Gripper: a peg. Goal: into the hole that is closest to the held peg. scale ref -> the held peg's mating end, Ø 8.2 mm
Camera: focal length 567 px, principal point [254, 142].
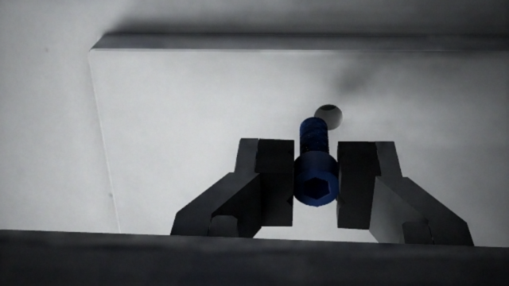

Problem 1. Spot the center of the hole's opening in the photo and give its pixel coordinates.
[328, 117]
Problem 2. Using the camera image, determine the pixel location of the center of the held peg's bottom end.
[313, 127]
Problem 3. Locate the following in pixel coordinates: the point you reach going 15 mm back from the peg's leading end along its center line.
[314, 157]
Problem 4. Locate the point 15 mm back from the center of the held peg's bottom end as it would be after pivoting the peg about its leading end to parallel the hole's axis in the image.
[314, 152]
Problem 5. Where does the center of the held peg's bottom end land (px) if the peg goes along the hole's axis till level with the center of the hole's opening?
[313, 111]
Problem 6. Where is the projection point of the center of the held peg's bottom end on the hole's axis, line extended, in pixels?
[329, 134]
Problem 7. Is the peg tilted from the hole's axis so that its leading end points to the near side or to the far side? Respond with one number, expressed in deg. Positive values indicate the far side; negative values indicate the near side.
-6
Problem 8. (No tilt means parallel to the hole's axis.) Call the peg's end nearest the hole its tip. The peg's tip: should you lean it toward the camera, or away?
away
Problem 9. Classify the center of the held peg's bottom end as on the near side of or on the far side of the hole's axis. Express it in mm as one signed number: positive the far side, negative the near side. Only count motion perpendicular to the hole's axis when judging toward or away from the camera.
-2.6
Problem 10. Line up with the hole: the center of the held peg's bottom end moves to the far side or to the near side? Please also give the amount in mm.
2.6 mm to the far side
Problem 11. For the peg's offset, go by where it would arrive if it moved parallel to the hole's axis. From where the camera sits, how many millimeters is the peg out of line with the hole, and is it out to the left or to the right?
4.8 mm, to the left
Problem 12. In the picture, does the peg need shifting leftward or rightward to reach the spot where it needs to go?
It needs shifting rightward.
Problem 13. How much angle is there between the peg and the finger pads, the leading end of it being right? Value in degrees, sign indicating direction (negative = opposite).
-1
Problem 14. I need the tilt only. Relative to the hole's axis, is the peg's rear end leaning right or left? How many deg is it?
0°
